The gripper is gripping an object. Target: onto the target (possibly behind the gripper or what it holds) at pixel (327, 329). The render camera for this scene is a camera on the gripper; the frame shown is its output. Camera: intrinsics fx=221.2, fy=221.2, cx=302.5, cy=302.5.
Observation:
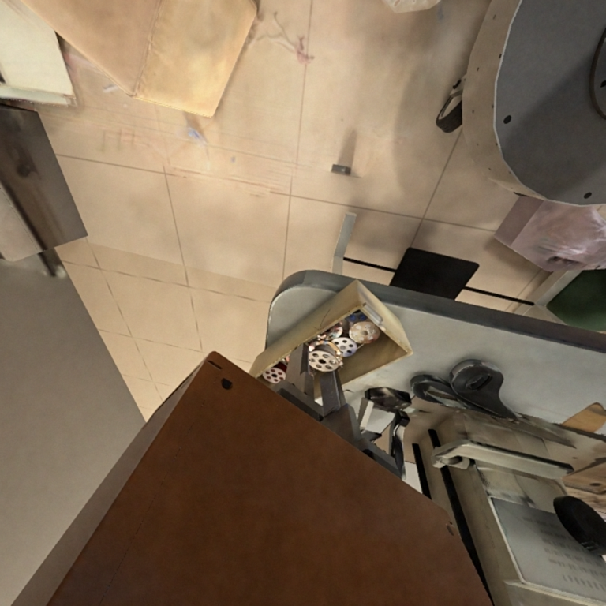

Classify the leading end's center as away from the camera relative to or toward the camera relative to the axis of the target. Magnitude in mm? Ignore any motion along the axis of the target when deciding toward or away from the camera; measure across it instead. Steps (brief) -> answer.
Leading end at x=324, y=350, target at x=327, y=329
Gap along the axis ≈ 23.4 mm
Pushed straight on, it lands at x=326, y=330
Its miss has a component of 1.6 px away from the camera
Scale that way ≈ 0.83 px/mm
Offset = 1.6 / 0.83 = 1.9 mm
Final answer: away, 1.9 mm
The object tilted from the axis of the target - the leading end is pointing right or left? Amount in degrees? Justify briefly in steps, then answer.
Leading end at x=324, y=350
10 mm back along its center line: x=322, y=360
If it were straight, that would be at x=323, y=359
The difference has a component of 1.4 px left
At about 1.29 px/mm, that's 1.4 / 1.29 = 1.1 mm
Its back end leans asin(1.1 / 10) = 6° that way, so its leading end points right
Final answer: right, 6°
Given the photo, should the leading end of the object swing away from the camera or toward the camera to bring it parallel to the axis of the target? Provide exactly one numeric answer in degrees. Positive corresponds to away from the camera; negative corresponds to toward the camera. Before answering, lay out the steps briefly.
Leading end at x=324, y=350
10 mm back along its center line: x=322, y=360
If it were straight, that would be at x=323, y=359
The difference has a component of 0.9 px away from the camera
At about 0.85 px/mm, that's 0.9 / 0.85 = 1.1 mm
Its back end leans asin(1.1 / 10) = 6° that way, so its leading end points toward the camera
Final answer: 6
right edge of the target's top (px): x=342, y=331
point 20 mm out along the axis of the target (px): x=325, y=345
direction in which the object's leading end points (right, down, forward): [0.27, -0.64, 0.72]
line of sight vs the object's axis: 53°
